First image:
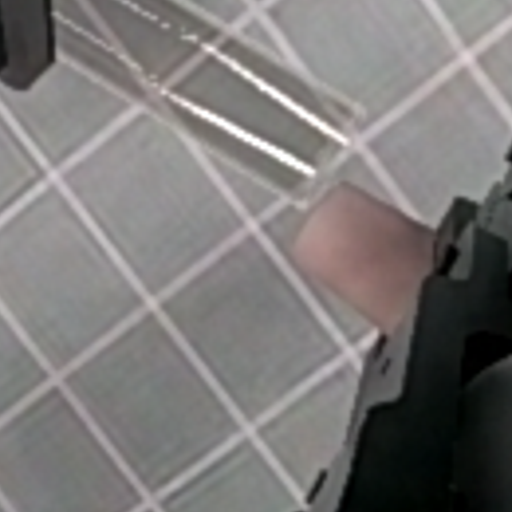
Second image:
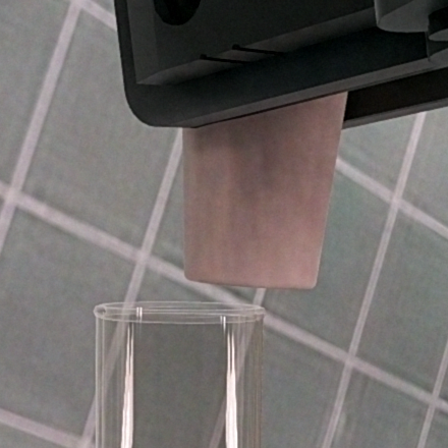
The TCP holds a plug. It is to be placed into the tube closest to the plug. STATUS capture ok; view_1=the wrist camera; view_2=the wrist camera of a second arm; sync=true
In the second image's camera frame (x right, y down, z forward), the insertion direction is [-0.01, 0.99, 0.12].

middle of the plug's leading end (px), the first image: [316, 218]
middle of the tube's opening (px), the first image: [334, 159]
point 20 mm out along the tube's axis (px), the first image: [440, 225]
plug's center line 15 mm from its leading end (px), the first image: [393, 270]
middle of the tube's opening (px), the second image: [179, 306]
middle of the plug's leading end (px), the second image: [249, 284]
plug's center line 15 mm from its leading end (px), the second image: [259, 154]
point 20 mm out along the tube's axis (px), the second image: [182, 127]
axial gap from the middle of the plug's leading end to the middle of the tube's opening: 2 mm
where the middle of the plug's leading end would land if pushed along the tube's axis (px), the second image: [248, 305]
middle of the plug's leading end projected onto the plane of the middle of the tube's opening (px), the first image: [303, 210]
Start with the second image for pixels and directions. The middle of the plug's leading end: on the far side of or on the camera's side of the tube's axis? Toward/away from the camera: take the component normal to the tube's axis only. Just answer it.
far side
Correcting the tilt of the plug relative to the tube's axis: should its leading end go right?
yes
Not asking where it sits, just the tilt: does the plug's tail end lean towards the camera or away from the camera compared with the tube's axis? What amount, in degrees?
towards, 1°
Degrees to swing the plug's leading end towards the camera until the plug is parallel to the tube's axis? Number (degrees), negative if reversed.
+1
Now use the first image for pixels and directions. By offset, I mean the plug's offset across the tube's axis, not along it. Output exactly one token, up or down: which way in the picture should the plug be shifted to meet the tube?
up
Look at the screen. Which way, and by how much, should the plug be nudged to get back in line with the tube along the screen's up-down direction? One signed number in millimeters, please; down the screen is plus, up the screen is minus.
-10 mm
